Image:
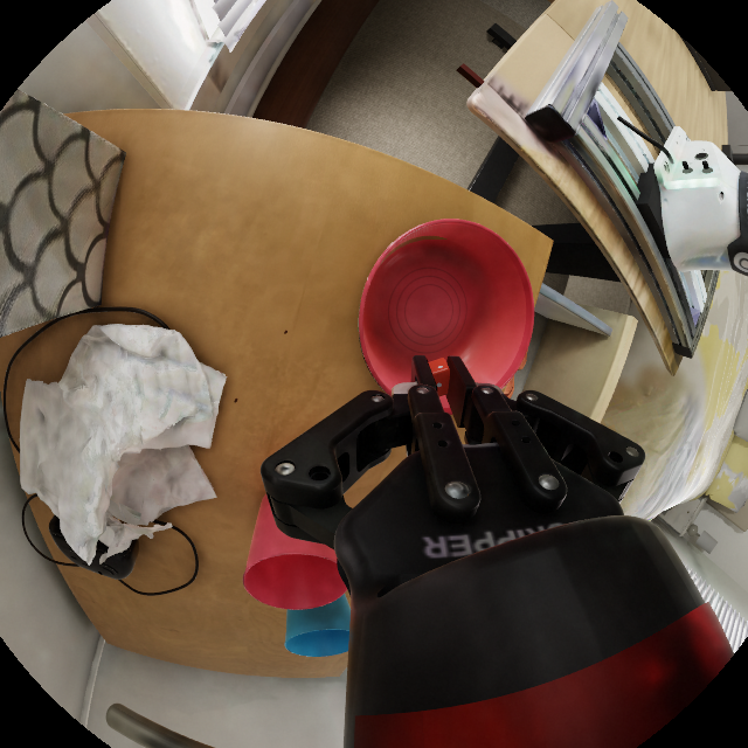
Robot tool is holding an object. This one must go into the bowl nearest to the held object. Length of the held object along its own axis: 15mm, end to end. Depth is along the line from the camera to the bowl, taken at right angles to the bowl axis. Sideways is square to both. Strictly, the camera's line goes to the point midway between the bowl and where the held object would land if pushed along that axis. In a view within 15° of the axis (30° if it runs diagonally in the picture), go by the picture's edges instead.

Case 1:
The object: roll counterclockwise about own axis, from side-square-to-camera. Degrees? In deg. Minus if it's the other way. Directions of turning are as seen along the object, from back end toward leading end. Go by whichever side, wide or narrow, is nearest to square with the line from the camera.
-2
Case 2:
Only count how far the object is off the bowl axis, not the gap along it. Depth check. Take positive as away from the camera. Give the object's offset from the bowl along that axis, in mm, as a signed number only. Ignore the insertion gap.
-5
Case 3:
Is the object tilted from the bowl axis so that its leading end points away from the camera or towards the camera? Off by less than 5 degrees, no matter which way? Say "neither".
away
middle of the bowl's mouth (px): [459, 321]
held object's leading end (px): [434, 372]
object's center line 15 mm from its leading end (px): [439, 384]
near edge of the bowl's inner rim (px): [374, 272]
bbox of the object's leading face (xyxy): [417, 356, 450, 387]
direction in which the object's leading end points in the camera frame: [0.01, -0.43, 0.90]
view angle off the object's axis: 27 degrees
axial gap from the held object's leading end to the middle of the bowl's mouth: 11 mm
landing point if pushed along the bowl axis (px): [427, 366]
